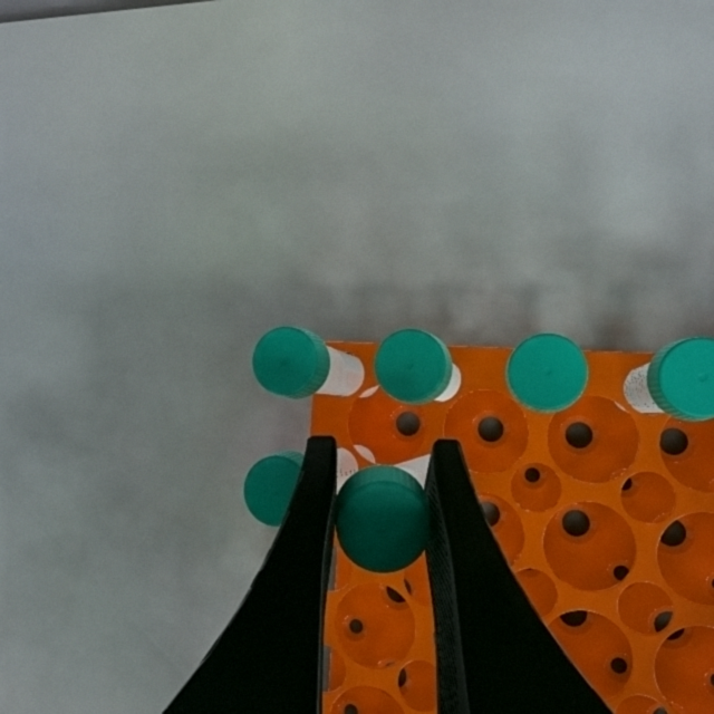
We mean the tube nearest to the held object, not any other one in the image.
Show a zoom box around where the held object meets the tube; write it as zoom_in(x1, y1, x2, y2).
zoom_in(280, 420, 450, 590)
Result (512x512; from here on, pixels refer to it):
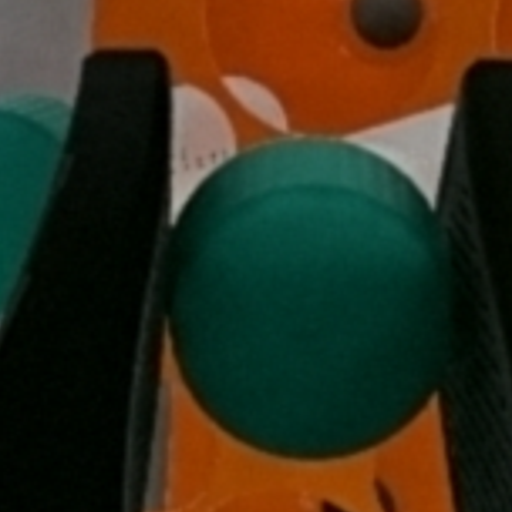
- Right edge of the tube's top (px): (462, 230)
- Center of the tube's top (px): (369, 227)
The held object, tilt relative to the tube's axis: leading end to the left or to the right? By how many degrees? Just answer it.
13° left
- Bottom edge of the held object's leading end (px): (306, 413)
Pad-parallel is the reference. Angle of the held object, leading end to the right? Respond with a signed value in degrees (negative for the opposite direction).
0
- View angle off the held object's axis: 18°
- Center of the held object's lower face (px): (307, 274)
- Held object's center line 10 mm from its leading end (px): (311, 320)
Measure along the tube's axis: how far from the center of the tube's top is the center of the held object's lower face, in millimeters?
Unclear when looking along the axis: probably 18 to 37 mm. A look from the side would help.
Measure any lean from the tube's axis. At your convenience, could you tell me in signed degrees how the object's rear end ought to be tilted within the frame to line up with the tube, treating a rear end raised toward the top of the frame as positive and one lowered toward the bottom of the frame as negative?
+10°
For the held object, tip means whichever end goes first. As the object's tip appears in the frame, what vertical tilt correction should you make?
Tip tilted down
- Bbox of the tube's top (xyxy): [278, 136, 460, 322]
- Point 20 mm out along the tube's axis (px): (325, 257)
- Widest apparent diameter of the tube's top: 189 px
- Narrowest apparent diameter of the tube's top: 179 px
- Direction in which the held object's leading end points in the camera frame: [0.01, -0.08, 1.00]
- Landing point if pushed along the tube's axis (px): (372, 229)
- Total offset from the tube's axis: 0.3 mm
